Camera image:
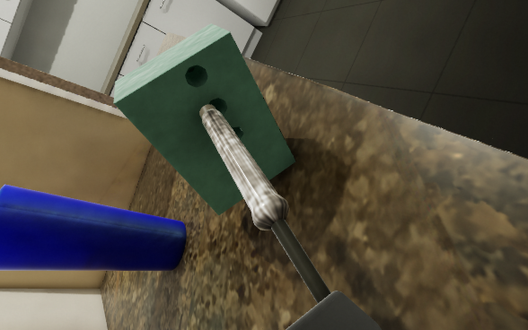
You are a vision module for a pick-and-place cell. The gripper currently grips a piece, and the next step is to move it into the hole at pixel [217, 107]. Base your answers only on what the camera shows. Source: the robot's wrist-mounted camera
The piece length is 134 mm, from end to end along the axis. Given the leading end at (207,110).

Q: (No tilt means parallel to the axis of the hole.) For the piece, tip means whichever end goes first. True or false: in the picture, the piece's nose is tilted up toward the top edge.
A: True
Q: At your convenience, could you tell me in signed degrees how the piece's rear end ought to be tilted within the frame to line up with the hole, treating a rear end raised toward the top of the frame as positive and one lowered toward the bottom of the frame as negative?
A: +12°
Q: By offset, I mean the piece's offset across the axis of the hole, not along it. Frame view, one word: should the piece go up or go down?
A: down
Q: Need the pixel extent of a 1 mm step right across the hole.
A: 1.8
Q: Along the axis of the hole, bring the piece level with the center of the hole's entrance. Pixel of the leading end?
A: (202,103)
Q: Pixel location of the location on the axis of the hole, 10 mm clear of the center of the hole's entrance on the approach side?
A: (222,114)
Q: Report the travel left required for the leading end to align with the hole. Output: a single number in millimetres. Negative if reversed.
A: -8.1
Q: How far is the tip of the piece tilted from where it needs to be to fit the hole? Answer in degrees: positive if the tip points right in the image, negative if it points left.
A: -4°
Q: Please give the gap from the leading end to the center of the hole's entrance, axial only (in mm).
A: 11.2
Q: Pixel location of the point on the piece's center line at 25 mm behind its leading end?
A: (225,139)
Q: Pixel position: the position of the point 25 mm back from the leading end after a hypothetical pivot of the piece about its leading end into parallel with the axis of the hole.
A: (220,131)
